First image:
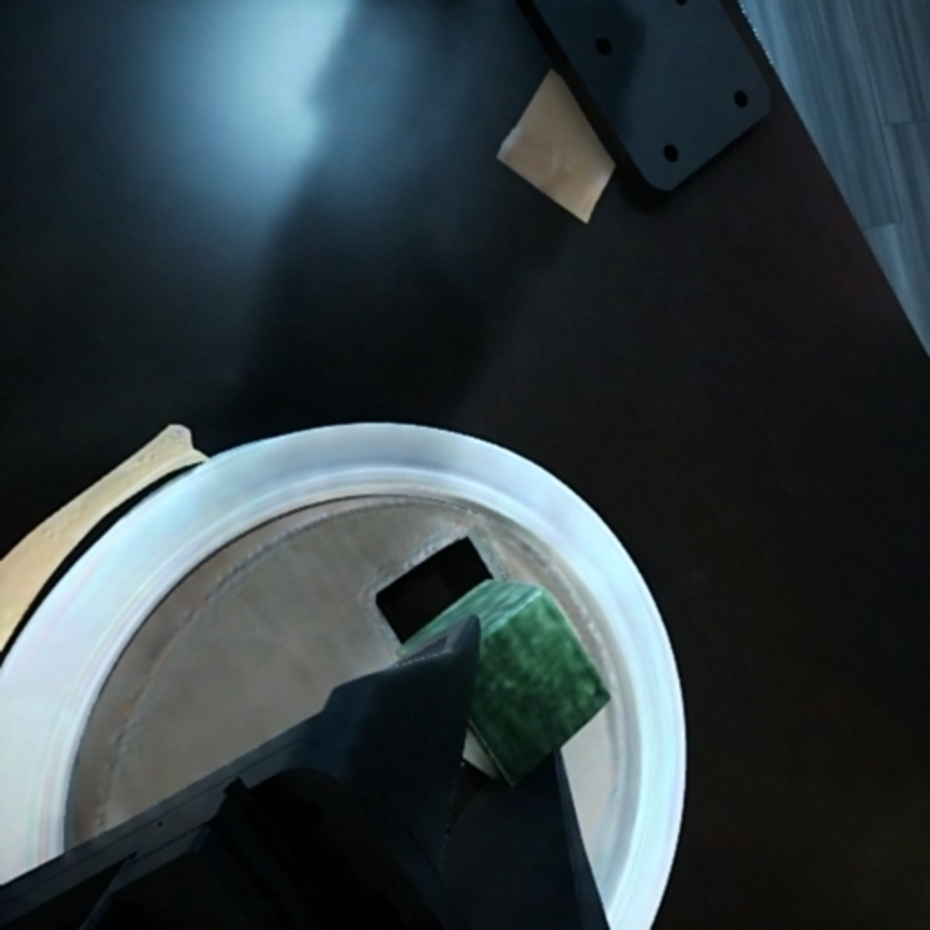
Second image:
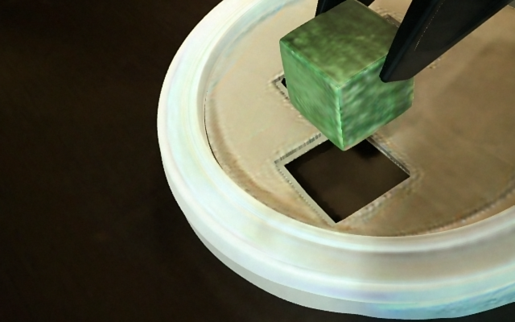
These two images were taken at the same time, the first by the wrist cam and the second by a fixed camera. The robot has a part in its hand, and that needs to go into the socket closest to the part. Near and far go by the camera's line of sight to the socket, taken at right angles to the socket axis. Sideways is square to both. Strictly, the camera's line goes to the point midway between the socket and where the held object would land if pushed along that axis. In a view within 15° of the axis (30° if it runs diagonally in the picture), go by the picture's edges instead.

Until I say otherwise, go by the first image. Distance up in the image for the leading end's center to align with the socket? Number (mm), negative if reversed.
10
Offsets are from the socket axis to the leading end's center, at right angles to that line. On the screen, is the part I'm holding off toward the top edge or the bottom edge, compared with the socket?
bottom
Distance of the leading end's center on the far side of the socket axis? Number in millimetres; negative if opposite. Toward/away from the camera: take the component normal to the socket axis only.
-2
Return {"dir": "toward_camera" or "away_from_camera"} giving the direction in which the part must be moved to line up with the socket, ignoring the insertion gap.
{"dir": "away_from_camera"}
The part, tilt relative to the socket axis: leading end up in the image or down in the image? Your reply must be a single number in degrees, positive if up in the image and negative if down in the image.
-1
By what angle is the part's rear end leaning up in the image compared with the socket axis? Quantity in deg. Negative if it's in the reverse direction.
1
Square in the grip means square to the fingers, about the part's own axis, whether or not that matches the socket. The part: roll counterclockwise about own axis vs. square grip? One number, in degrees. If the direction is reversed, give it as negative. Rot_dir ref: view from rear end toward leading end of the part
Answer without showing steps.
0
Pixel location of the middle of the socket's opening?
(459, 616)
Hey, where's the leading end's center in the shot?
(473, 664)
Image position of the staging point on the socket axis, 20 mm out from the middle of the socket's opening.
(491, 625)
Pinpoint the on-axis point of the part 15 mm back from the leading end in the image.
(499, 674)
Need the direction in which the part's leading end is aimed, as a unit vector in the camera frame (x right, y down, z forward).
[-0.38, 0.09, 0.92]
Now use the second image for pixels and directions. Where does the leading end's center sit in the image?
(350, 105)
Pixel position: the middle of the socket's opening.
(340, 168)
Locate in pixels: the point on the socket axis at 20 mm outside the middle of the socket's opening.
(335, 130)
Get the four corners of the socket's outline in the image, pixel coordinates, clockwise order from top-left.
(271, 163), (347, 116), (413, 174), (332, 228)
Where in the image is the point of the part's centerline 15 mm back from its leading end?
(347, 73)
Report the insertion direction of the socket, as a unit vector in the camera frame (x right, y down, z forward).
[0.18, 0.63, 0.76]
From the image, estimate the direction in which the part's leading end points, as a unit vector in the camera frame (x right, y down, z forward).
[0.17, 0.61, 0.77]
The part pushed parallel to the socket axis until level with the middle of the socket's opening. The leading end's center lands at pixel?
(354, 148)
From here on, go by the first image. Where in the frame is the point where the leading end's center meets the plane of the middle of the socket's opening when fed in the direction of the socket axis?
(439, 650)
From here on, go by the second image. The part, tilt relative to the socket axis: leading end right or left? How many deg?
1° left
